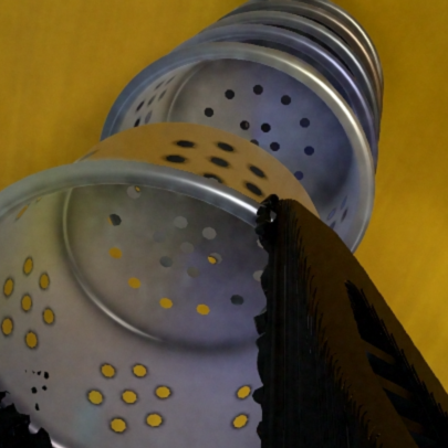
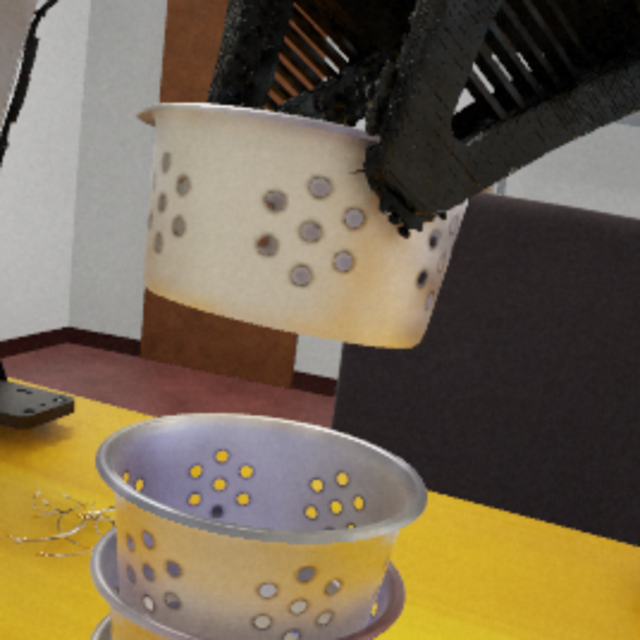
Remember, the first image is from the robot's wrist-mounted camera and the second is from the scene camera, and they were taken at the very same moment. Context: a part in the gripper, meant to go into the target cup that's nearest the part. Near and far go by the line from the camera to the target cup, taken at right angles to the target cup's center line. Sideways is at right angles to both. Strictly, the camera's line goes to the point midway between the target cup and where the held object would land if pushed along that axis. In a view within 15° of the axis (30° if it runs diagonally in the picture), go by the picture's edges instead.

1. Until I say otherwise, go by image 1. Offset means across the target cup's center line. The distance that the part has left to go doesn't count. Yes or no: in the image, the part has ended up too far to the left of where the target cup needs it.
Yes
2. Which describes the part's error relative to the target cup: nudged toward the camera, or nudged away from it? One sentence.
It's nudged away from the camera.
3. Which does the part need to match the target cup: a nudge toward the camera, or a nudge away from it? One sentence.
It needs a nudge toward the camera.
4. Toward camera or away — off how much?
1 mm away from the camera.
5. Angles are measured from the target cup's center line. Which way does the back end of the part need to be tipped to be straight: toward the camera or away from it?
The back end needs to be tipped toward the camera.
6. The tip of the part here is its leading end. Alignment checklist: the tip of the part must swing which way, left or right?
right
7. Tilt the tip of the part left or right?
Right
